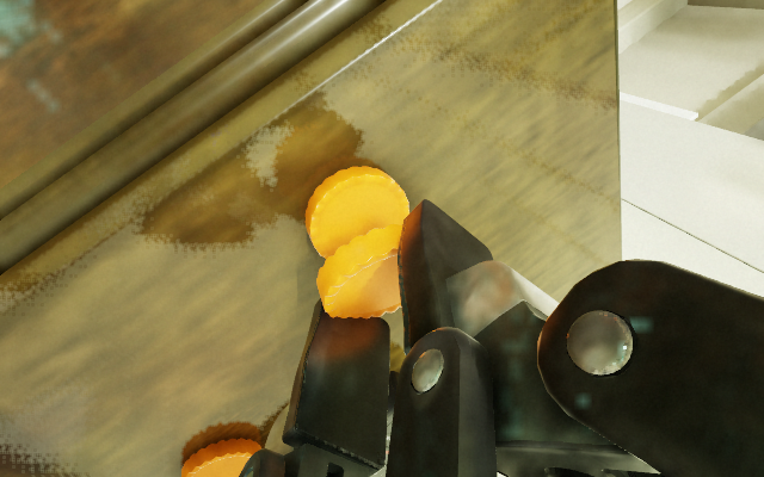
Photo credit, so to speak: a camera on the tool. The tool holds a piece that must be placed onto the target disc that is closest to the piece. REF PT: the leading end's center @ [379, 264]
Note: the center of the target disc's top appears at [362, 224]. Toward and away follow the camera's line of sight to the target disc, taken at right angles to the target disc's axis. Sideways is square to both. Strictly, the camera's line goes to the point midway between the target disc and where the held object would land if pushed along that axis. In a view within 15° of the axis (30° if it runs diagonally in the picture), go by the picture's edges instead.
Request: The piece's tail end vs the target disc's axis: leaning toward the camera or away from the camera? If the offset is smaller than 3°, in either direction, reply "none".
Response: Away

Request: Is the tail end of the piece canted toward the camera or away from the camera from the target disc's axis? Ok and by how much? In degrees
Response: 18° away

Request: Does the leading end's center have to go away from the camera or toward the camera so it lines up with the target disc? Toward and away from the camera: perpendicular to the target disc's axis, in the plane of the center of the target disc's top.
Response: Away
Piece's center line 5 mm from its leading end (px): [386, 281]
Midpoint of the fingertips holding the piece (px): [395, 274]
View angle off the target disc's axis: 37°
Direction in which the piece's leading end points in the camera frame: [-0.35, -0.77, 0.53]
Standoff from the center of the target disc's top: 23 mm
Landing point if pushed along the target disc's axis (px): [350, 218]
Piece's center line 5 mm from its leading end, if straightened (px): [387, 276]
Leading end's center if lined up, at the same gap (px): [392, 269]
